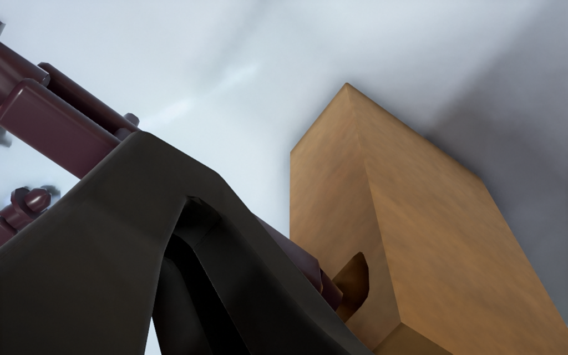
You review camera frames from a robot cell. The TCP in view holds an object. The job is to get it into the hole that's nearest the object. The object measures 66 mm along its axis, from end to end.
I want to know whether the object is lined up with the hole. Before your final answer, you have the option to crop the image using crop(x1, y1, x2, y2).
crop(220, 185, 390, 355)
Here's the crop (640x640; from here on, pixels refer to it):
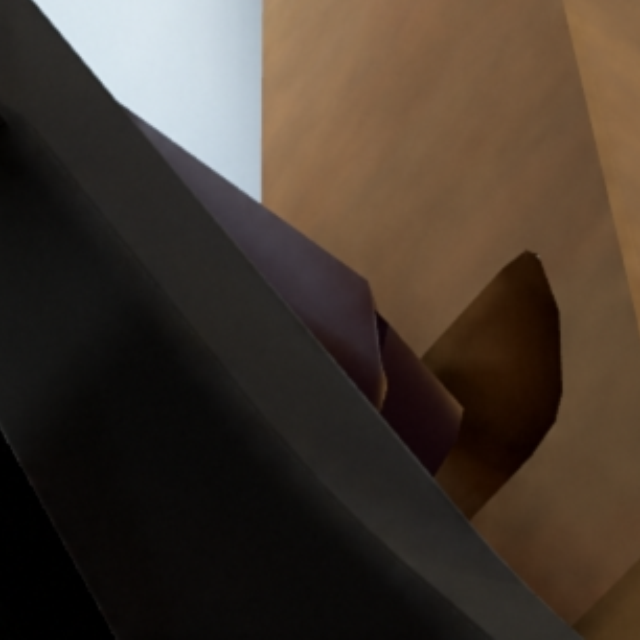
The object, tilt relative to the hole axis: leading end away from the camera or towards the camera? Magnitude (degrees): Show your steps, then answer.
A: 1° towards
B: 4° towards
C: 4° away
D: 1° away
If it were straight, the object would be seen about 66° from end-on
It's seen about 62° from end-on
Its rear end leans 66 - 62 = 4° towards the camera, so its leading end points away from the camera
Answer: C
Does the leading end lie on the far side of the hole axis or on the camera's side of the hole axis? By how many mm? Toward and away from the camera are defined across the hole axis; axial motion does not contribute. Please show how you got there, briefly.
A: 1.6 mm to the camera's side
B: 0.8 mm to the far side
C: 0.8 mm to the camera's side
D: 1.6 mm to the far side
Leading end at [414, 452], hole at [474, 401]
Gap along the axis ≈ 0.4 mm
Pushed straight in, it lands at [421, 457]
Its miss has a component of 17.1 px away from the camera
Scale that way ≈ 10.41 px/mm
Offset = 17.1 / 10.41 = 1.6 mm
Answer: D
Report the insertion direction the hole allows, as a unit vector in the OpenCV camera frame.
[0.81, 0.53, 0.25]
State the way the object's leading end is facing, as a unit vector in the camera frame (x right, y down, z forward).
[0.76, 0.57, 0.32]
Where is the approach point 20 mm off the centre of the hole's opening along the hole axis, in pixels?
[52, 138]
